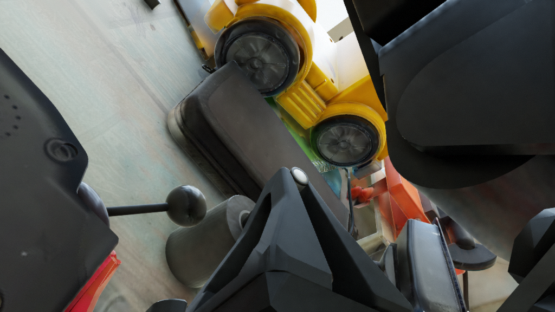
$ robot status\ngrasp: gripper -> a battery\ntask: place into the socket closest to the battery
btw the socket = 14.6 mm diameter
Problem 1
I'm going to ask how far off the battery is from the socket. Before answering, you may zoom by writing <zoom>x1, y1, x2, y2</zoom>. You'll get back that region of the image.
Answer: <zoom>190, 180, 290, 280</zoom>
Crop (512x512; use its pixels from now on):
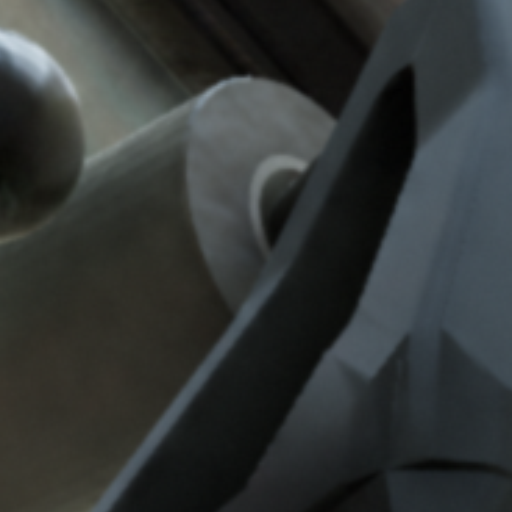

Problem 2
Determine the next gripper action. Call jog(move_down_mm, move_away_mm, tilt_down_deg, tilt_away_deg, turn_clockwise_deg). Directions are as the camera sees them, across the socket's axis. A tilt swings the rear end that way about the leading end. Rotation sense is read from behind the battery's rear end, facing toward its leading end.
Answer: jog(-0.8, 3.6, 14, 9, 0)

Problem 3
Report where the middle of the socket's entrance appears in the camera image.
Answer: (308, 233)

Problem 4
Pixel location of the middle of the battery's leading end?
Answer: (302, 245)

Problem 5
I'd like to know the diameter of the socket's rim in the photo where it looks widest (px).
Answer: 142 px

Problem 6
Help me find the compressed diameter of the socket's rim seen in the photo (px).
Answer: 79 px

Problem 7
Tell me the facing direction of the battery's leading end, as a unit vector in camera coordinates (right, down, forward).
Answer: [-0.57, 0.64, 0.51]

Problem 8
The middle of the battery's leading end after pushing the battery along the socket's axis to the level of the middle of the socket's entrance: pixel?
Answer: (293, 250)

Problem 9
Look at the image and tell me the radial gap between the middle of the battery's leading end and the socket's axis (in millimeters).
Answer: 3.7 mm
